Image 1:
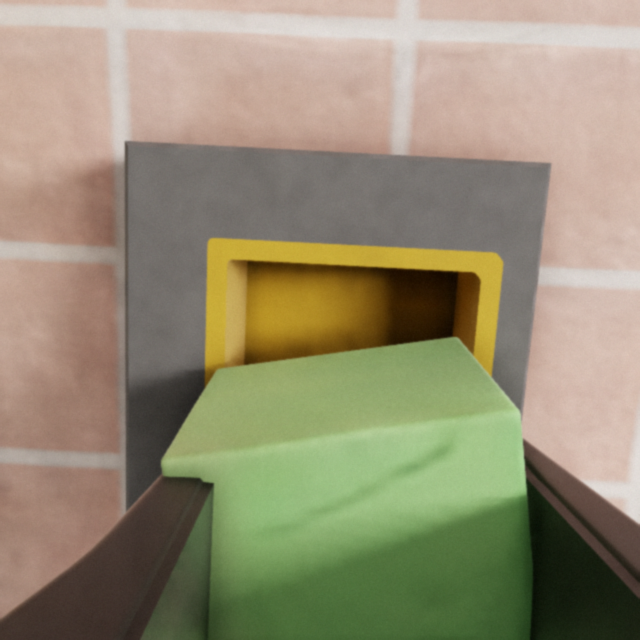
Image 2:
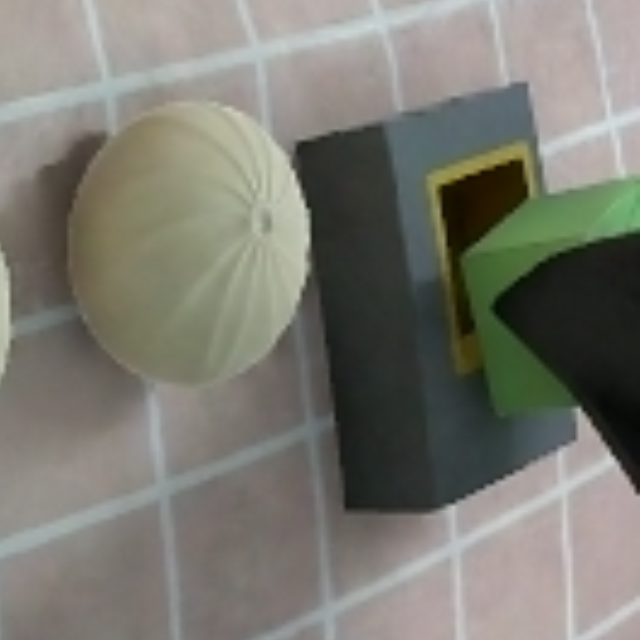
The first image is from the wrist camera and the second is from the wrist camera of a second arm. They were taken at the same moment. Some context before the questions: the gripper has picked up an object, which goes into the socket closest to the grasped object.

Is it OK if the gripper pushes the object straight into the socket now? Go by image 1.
No. Tilt the object's rear end 3° to the left, pivoting on its leading end. Twist it 11° clockwise, as seen from its rear end. Shift the object 1 mm to the left and 11 mm nearer to the camera. Then push it straight in.
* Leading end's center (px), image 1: (351, 467)
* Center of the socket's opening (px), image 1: (346, 389)
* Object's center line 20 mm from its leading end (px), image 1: (361, 536)
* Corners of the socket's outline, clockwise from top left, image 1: (227, 258), (481, 272), (458, 513), (221, 497)
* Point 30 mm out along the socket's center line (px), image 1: (343, 476)
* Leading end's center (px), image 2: (513, 305)
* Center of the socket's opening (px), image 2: (494, 255)
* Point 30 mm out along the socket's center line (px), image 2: (600, 240)
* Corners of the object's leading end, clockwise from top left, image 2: (457, 257), (528, 197), (563, 349), (493, 416)
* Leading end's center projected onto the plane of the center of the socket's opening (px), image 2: (505, 305)
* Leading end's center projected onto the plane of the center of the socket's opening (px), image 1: (351, 460)
